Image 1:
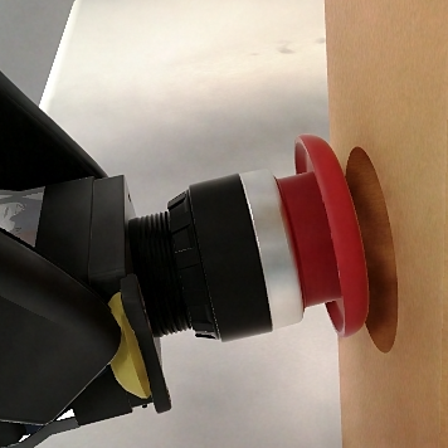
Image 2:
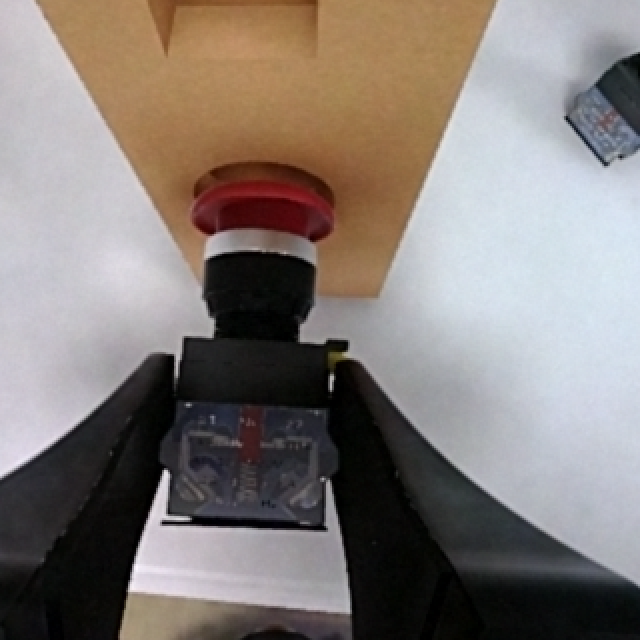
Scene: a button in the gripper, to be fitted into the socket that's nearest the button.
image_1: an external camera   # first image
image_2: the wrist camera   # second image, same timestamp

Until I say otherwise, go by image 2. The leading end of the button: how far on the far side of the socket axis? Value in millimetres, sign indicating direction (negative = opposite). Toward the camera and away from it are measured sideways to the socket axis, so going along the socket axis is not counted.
-5
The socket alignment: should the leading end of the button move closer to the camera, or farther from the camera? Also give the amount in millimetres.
5 mm farther
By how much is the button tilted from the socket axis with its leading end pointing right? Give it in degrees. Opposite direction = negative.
-1.2
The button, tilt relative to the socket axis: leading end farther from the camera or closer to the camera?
Closer
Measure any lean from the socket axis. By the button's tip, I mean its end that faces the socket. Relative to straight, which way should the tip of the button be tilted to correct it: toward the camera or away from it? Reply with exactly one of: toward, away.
away
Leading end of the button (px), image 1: (348, 229)
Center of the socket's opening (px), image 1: (368, 248)
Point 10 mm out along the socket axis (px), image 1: (316, 256)
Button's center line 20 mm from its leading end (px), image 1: (242, 253)
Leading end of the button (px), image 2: (263, 204)
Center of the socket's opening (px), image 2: (264, 200)
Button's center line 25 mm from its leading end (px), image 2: (258, 295)
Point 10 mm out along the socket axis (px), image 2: (261, 233)
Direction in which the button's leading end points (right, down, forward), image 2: [0.05, -0.96, 0.28]
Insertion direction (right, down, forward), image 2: [0.07, -0.93, 0.37]
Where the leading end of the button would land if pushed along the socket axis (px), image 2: (264, 191)
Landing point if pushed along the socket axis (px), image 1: (368, 226)
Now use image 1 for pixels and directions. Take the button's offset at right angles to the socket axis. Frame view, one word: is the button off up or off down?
up
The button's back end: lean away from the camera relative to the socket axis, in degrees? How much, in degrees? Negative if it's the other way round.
+2.2
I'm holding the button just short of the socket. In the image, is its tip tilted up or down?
Up
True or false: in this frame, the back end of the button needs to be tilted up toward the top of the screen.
True
